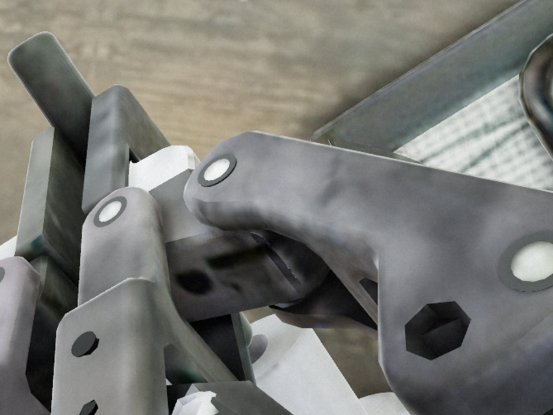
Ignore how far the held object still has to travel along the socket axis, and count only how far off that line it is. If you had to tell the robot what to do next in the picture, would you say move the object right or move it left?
I'd say move it right.

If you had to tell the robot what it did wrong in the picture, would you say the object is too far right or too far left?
I'd say it's too far left.

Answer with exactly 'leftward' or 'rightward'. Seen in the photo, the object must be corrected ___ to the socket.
rightward

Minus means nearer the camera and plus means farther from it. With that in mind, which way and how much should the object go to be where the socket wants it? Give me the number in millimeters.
+2 mm

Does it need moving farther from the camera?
Yes.
